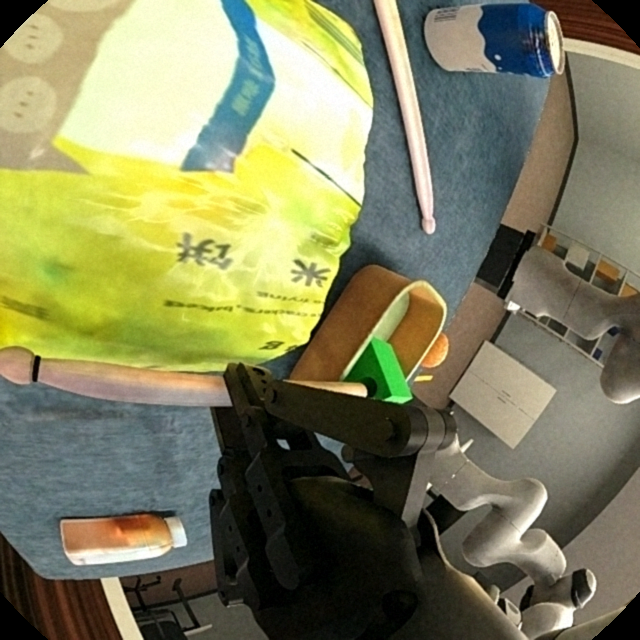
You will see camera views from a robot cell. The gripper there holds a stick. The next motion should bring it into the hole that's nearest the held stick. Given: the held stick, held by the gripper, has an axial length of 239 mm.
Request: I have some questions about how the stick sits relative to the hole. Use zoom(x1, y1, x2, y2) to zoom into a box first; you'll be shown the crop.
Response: zoom(300, 340, 400, 440)
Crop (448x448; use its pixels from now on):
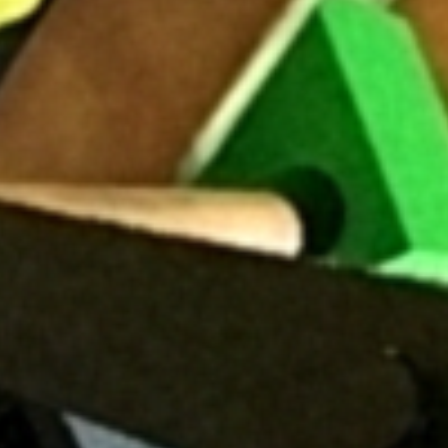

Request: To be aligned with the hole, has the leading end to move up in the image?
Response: Yes

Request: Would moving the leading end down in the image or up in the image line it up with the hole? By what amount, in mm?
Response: Up, 4 mm

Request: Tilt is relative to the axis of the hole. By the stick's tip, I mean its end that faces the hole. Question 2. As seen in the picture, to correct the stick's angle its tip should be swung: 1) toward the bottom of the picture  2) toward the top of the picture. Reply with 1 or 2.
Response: 1

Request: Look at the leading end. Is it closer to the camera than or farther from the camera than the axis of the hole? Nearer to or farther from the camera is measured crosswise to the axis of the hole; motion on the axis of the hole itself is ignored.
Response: Closer

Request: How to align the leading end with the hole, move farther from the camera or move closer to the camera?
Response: Farther
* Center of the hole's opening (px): (297, 216)
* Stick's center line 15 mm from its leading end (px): (229, 234)
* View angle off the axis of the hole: 30 degrees
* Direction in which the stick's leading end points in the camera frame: [0.64, 0.19, 0.74]
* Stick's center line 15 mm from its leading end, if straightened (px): (230, 228)
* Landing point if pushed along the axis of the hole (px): (304, 237)
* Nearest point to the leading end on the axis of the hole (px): (266, 212)
